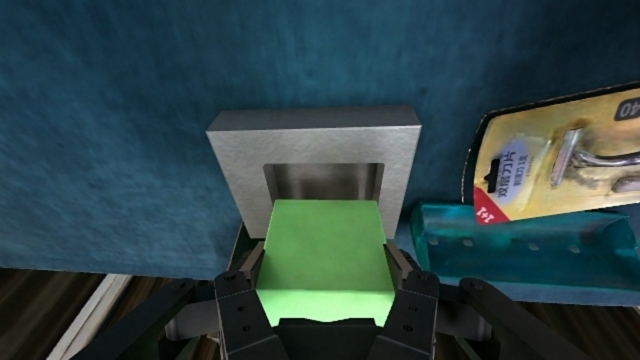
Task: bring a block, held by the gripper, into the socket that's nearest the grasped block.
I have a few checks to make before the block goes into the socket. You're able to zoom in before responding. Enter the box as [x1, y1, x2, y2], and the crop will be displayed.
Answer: [190, 110, 440, 360]
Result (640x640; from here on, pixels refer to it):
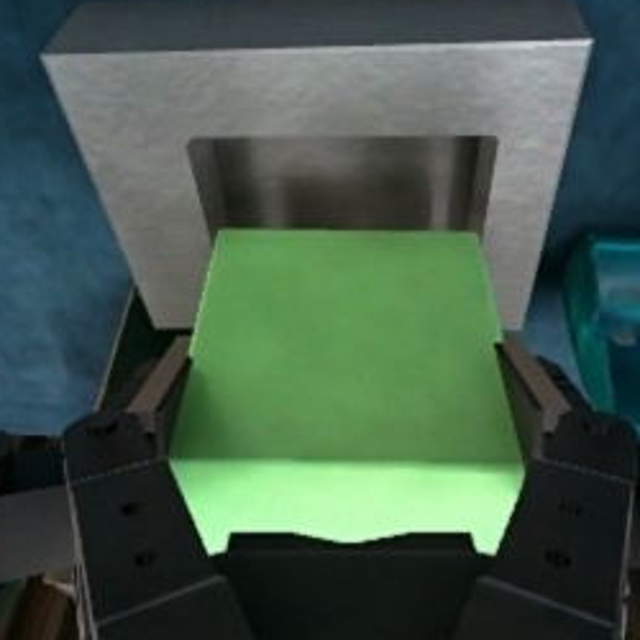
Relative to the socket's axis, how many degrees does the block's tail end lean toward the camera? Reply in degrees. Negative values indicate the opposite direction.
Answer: 5
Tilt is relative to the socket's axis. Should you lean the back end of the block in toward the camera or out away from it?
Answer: away
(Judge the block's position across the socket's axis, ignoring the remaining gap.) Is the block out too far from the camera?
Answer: Yes
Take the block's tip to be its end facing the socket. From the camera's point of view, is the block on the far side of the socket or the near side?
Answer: The far side
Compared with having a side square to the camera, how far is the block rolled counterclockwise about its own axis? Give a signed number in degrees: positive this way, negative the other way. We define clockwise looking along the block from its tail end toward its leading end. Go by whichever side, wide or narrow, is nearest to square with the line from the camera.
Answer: 2
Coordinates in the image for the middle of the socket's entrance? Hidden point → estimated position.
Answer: (343, 232)
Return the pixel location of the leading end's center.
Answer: (345, 303)
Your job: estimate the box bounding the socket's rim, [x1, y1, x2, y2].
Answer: [180, 131, 499, 305]
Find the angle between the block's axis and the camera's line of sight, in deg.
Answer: 48 degrees
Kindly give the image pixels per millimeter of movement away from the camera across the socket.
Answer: 2.5
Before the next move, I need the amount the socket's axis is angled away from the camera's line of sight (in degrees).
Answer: 47 degrees
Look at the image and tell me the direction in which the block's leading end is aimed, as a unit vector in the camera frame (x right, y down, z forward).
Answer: [0.05, -0.60, 0.80]
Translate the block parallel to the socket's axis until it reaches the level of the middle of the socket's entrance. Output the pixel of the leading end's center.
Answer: (346, 292)
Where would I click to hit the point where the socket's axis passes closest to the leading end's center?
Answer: (343, 242)
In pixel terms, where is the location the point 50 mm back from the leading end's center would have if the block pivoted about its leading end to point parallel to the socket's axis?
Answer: (339, 472)
